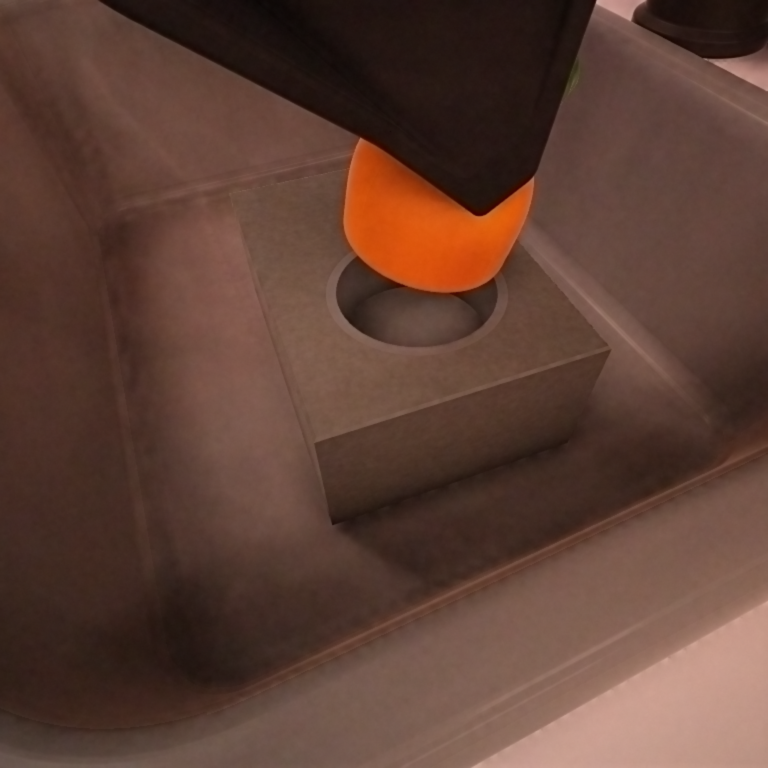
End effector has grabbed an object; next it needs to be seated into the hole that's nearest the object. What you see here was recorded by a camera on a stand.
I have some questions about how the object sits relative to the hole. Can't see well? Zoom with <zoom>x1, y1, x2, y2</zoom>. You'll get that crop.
<zoom>270, 130, 540, 400</zoom>
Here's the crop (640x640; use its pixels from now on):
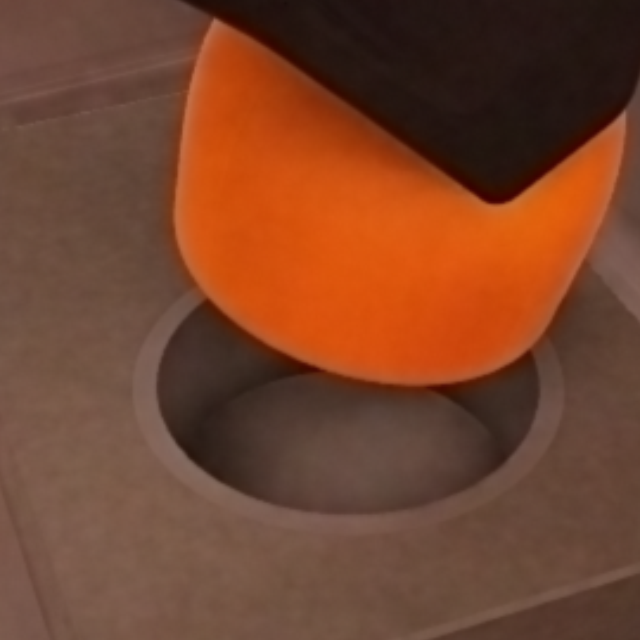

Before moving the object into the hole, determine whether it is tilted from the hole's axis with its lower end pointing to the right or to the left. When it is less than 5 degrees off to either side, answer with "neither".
left

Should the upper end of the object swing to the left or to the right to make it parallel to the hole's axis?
left

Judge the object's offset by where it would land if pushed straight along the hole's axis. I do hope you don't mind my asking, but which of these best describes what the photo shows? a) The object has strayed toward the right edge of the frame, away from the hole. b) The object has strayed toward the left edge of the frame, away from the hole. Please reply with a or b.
a

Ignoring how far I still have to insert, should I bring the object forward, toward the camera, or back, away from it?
I should bring it forward.

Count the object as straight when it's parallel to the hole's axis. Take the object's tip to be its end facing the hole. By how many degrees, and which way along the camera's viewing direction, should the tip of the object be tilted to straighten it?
4° toward the camera

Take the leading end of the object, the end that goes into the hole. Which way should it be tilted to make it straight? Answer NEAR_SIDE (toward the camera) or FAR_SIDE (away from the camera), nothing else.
NEAR_SIDE
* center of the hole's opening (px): (346, 374)
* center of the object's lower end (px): (369, 242)
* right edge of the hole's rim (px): (539, 381)
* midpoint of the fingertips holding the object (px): (501, 10)
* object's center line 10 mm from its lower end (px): (396, 153)
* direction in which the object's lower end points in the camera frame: [-0.17, 0.55, 0.82]
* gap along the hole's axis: 13 mm
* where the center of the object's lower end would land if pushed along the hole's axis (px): (363, 347)
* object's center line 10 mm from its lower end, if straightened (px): (374, 146)
